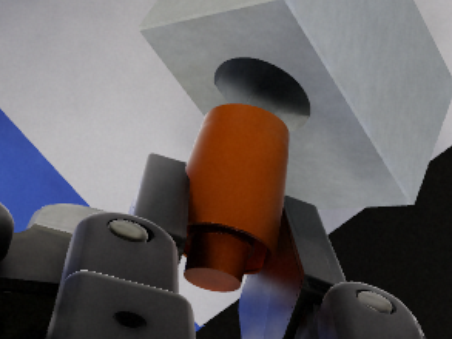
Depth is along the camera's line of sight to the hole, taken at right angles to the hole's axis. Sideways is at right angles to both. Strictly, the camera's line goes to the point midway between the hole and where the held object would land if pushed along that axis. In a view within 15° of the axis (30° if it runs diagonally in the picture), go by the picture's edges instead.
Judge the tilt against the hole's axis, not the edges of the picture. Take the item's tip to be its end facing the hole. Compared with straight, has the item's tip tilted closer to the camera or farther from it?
Closer to the camera.

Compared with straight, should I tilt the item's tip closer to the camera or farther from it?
Farther from the camera.

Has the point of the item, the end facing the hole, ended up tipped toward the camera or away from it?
Toward the camera

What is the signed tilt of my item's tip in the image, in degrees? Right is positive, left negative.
-13°

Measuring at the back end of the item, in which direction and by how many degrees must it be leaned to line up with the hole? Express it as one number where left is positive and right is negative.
+13°

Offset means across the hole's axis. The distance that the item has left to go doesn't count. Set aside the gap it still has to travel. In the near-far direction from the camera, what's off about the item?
It's too near the camera.

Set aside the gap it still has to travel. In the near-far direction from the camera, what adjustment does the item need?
Move it farther from the camera.
